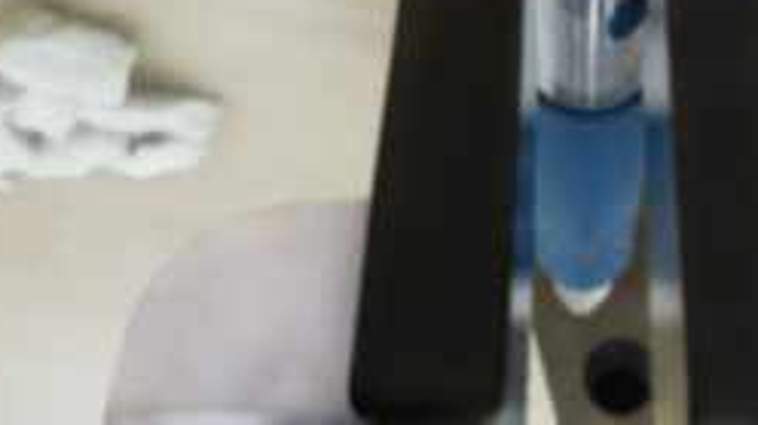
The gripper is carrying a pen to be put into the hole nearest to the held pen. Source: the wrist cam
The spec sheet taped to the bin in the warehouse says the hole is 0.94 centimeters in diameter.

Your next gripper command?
Swing the pen's tail end 3° left, pivoting on its leading end. Shift the pen 0.3 cm right and 0.6 cm toward the camera. Then slide it straight in.
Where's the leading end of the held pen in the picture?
(581, 300)
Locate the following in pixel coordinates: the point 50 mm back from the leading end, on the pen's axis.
(582, 101)
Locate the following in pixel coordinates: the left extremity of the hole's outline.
(582, 381)
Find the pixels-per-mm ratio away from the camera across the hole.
8.3
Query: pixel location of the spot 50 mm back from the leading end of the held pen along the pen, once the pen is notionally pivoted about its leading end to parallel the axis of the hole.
(548, 101)
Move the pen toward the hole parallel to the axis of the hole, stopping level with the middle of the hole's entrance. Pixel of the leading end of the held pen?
(587, 332)
